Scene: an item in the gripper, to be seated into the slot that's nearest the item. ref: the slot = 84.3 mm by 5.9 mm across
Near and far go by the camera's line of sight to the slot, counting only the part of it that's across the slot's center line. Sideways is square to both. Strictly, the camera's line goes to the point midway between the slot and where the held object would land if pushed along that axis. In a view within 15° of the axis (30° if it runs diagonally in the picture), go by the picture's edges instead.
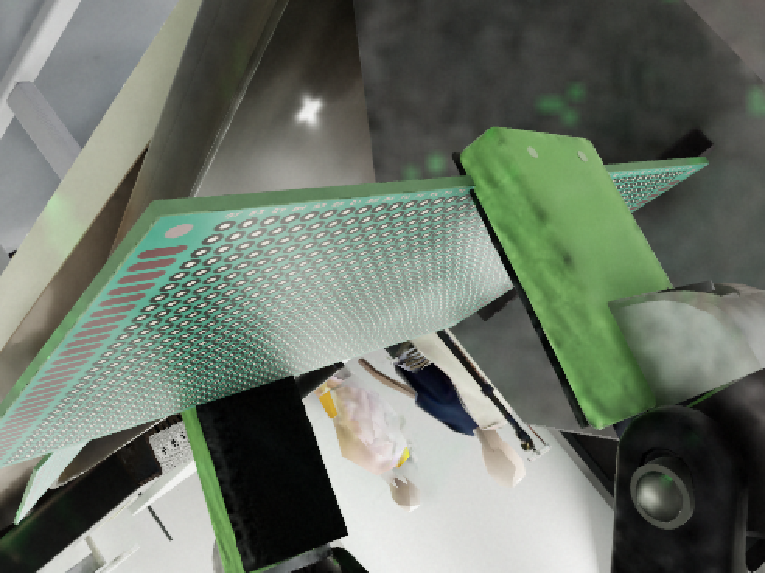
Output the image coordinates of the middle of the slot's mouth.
(572,240)

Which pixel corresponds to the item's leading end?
(560,253)

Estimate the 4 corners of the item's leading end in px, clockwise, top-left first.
(449,321), (705,156), (709,163), (452,326)

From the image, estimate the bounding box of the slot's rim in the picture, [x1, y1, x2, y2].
[471, 125, 716, 322]

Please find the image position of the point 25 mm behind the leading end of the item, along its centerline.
(498,268)

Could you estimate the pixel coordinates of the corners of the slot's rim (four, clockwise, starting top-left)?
(471,305), (696,125), (716,147), (484,322)

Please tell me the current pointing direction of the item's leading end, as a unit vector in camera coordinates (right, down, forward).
[0.69, -0.07, 0.72]

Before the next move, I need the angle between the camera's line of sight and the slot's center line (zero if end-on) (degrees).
37.9

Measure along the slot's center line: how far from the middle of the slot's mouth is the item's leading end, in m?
0.0064 m

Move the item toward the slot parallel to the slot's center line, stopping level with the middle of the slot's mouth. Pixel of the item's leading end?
(573,242)

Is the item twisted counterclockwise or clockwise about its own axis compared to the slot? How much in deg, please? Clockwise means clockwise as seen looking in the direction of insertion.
3.5° clockwise

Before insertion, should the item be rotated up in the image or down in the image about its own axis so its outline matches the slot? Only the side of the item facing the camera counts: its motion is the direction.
up

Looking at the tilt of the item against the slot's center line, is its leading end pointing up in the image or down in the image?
down

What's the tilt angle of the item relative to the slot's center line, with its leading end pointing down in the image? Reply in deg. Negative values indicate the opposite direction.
+13.8
